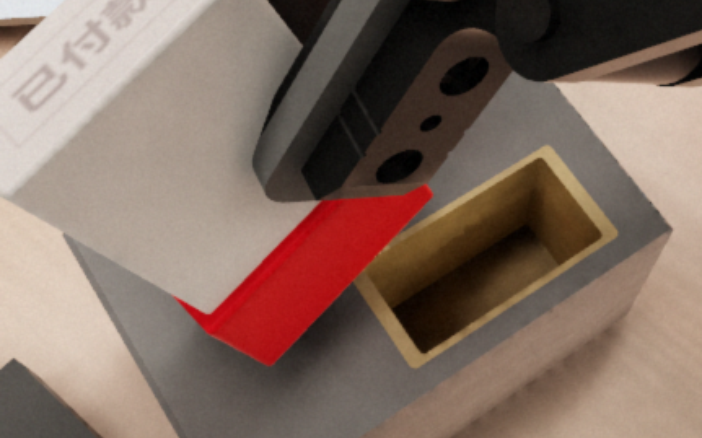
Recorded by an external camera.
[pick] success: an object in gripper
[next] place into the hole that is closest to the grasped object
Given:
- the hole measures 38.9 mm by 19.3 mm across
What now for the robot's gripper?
Swing the object's rear end 16° to the right, pivoting on its bottom. Turn it 11° clockwise, as seen from its rear end. Shift the object 27.9 mm to the right and 1.1 mm further from the camera. Then push it straight in.
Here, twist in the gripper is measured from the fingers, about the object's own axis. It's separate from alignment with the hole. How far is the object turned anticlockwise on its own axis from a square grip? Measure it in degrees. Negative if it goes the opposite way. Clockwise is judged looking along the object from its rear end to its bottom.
+16
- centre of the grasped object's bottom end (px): (319, 246)
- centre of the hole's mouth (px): (484, 250)
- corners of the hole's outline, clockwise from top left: (361, 266), (541, 155), (604, 236), (422, 355)
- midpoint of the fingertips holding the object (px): (307, 86)
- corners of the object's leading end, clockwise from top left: (363, 133), (436, 195), (270, 369), (202, 296)
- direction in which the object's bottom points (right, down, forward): [0.20, 0.39, 0.90]
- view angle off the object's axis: 30°
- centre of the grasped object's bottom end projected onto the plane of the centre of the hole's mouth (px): (324, 268)
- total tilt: 16°
